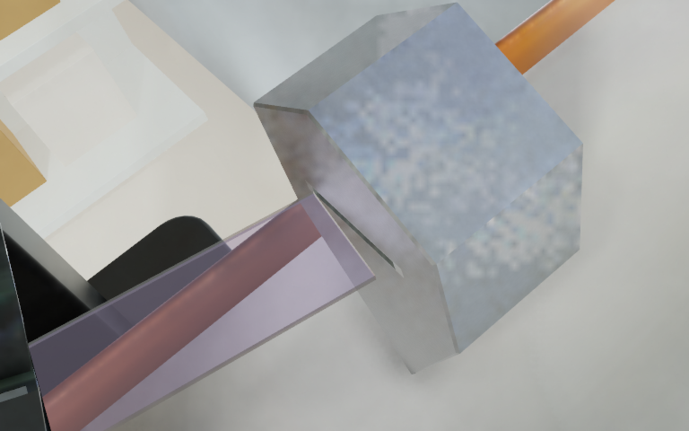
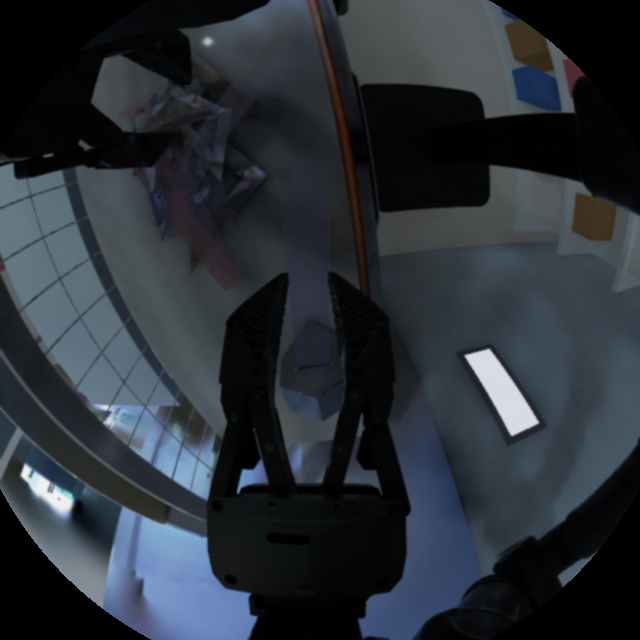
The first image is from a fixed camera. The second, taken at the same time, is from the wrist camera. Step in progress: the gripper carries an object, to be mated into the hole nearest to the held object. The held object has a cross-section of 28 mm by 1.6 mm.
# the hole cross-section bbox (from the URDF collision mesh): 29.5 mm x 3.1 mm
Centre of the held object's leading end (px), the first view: (343, 233)
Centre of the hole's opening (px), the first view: (351, 226)
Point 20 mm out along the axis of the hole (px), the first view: (279, 282)
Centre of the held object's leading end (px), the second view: (312, 364)
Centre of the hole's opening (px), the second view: (313, 366)
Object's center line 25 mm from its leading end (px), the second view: (311, 344)
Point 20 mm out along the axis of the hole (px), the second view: (309, 349)
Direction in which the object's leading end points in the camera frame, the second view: [0.01, 0.78, 0.62]
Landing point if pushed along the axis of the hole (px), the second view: (313, 366)
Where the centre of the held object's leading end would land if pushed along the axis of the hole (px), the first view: (352, 225)

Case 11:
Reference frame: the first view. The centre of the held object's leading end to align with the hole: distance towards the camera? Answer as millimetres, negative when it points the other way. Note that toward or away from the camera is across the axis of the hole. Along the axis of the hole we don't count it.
-0.6

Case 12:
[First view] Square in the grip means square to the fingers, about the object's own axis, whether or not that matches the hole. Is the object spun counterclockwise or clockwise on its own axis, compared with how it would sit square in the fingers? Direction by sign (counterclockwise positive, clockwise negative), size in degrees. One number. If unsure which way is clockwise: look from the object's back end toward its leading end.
3

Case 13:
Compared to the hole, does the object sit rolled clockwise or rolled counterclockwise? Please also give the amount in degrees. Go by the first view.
1° clockwise

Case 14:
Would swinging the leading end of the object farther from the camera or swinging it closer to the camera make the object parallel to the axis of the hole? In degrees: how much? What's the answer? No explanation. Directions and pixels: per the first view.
1° farther
